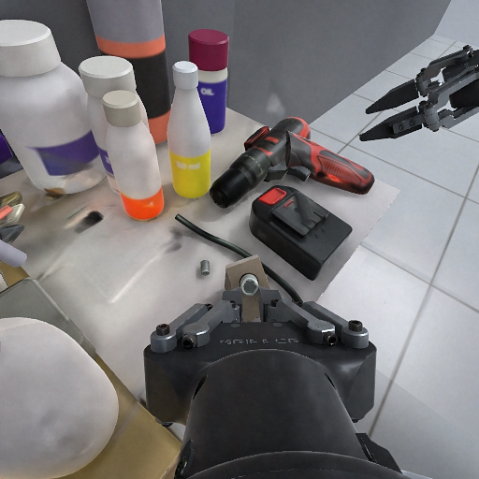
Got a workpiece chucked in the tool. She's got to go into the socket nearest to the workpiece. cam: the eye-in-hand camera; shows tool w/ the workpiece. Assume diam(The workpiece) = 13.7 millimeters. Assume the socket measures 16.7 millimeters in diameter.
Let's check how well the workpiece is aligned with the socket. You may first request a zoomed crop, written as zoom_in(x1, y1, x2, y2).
zoom_in(210, 250, 310, 350)
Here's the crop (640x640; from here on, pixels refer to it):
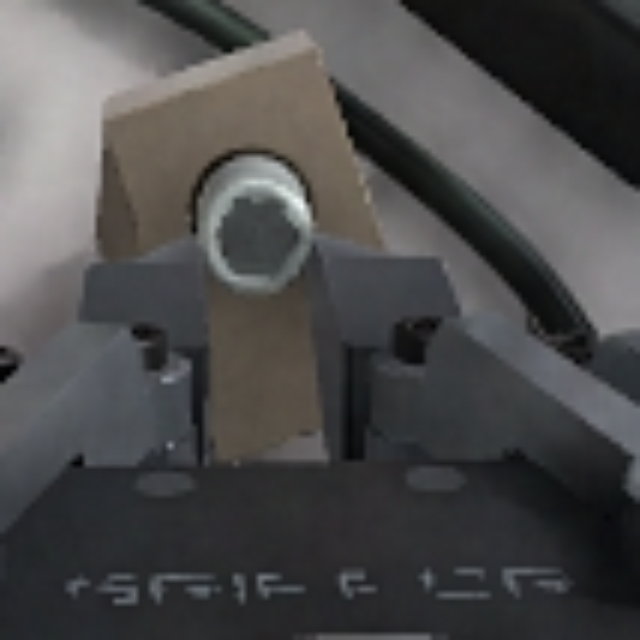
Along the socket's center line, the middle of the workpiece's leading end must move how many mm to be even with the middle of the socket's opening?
Unclear from nearly end-on: roughly 0 to 25 mm. A look from the side would settle it.
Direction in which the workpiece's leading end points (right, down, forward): [0.01, -0.06, 1.00]
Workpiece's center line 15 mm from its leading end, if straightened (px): (257, 230)
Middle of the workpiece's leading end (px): (252, 209)
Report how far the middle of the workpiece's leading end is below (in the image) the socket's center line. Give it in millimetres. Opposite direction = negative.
-1.5
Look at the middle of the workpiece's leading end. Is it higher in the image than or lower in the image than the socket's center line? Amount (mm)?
Higher, 1.5 mm
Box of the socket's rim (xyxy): [188, 146, 314, 272]
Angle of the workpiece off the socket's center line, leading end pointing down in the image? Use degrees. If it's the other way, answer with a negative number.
-2
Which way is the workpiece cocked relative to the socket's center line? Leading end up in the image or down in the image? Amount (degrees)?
Up, 2°
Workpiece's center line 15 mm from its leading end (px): (255, 234)
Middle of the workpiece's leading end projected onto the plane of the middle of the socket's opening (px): (249, 198)
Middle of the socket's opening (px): (251, 209)
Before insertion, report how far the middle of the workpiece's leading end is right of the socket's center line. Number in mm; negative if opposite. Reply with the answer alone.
-0.3
